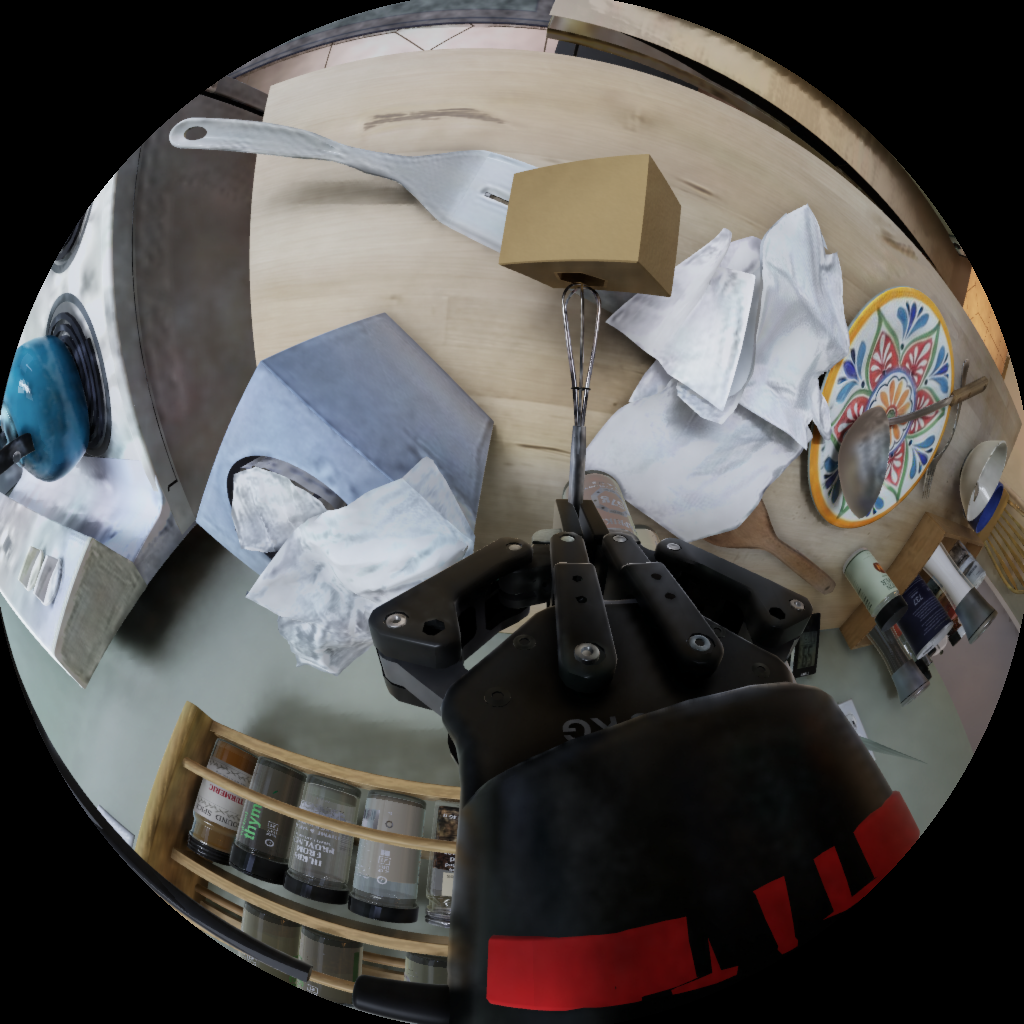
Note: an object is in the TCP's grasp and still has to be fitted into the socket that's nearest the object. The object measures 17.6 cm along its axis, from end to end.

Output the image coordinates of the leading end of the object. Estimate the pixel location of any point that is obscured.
[581, 282]
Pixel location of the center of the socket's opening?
[581, 279]
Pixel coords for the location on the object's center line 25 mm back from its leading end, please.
[581, 335]
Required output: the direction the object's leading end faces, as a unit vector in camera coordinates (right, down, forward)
[0.02, -0.96, -0.27]
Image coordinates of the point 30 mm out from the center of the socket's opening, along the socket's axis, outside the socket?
[571, 344]
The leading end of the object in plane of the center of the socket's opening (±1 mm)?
Yes
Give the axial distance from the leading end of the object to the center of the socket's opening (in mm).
0.6
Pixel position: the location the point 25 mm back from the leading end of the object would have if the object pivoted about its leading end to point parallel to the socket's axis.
[573, 335]
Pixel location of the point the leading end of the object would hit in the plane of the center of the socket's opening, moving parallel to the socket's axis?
[581, 281]
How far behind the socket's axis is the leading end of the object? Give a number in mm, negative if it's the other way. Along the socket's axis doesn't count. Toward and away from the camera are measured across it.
2.8
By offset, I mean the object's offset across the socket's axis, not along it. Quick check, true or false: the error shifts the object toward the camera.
False
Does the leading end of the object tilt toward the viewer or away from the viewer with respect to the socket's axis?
Away
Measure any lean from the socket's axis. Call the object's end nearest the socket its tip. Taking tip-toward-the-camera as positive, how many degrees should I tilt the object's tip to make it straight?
7 degrees
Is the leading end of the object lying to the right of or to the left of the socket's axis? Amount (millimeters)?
0.3 mm right
